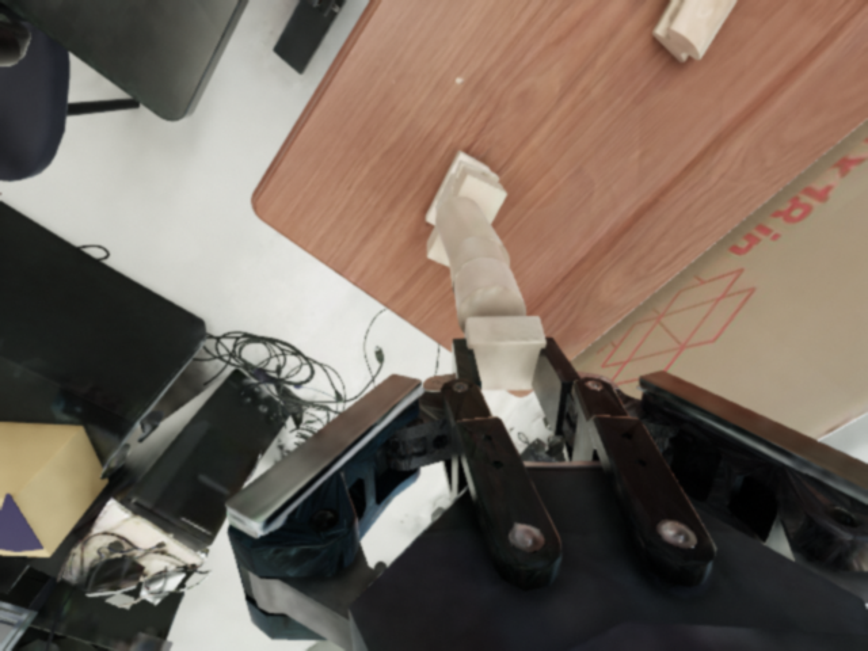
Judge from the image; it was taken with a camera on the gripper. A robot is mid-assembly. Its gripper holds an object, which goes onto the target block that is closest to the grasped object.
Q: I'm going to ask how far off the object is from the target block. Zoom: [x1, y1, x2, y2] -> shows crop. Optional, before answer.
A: [400, 280, 580, 460]
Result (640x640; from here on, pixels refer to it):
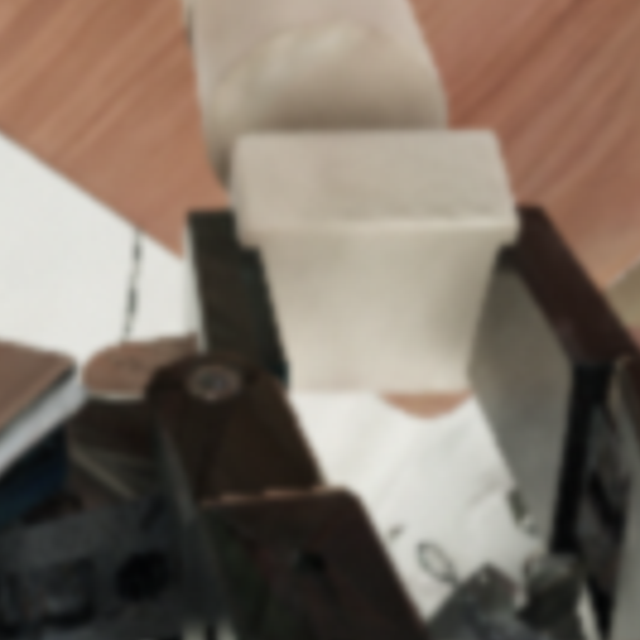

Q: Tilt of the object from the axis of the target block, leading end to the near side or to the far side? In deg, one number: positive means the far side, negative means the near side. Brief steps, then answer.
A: If it were straight, the object would be seen about 34° from end-on
It's seen about 48° from end-on
Its back end leans 48 - 34 = 14° to the far side, so its leading end points to the near side
=> -14

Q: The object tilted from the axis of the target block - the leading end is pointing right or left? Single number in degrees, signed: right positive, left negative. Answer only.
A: 5

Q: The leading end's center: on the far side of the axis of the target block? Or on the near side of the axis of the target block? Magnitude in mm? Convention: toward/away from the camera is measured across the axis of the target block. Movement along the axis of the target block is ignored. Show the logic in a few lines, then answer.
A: Leading end at (349, 218), target block at (326, 133)
Gap along the axis ≈ 4.6 mm
Pushed straight on, it lands at (344, 197)
Its miss has a component of 66.9 px to the far side
Scale that way ≈ 7.08 px/mm
Offset = 66.9 / 7.08 = 9.4 mm
=> 9.4 mm to the far side

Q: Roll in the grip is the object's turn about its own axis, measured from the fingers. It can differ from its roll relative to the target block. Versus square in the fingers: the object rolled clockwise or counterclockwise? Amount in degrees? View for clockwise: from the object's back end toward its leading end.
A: 1° counterclockwise

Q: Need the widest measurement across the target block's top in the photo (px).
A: 247

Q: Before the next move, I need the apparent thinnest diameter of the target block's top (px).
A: 208

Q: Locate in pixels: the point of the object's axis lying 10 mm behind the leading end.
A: (360, 283)

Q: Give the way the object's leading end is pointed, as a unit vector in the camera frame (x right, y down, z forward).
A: [-0.01, -0.71, 0.70]

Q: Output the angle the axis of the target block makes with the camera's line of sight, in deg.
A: 31
